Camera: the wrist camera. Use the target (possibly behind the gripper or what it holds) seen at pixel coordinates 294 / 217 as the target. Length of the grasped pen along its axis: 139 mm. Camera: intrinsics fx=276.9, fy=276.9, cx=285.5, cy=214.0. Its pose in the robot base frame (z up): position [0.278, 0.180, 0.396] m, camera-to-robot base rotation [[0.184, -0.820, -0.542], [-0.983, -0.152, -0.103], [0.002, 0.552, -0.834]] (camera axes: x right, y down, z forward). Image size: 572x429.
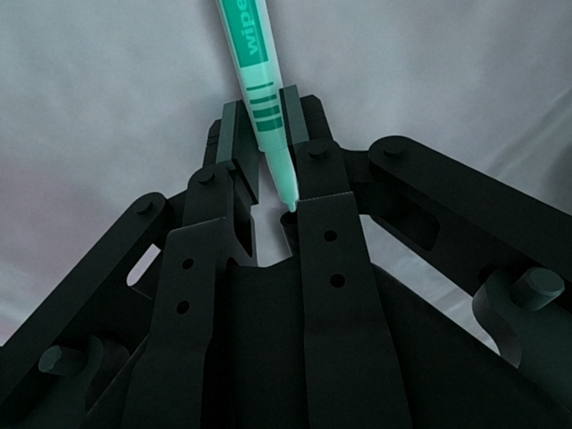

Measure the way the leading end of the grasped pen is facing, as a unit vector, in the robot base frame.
[-0.92, -0.39, -0.02]
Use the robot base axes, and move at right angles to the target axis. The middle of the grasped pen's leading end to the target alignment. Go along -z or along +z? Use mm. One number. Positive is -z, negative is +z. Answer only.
-2.0
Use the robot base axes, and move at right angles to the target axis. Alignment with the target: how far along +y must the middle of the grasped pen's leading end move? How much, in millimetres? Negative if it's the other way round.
-0.5
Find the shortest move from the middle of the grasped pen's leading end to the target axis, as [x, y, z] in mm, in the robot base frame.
[0.2, -0.5, 2.0]
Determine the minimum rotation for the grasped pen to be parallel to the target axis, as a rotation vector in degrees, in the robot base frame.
[0, 1, 0]
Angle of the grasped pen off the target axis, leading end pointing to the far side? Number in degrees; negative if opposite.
1
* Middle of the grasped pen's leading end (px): (292, 211)
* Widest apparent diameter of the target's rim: 23 px
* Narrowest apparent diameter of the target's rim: 13 px
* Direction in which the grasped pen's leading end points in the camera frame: [0.21, 0.81, 0.55]
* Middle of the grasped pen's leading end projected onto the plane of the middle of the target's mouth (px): (293, 215)
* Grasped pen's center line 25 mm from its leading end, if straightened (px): (281, 168)
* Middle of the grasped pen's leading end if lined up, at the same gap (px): (294, 213)
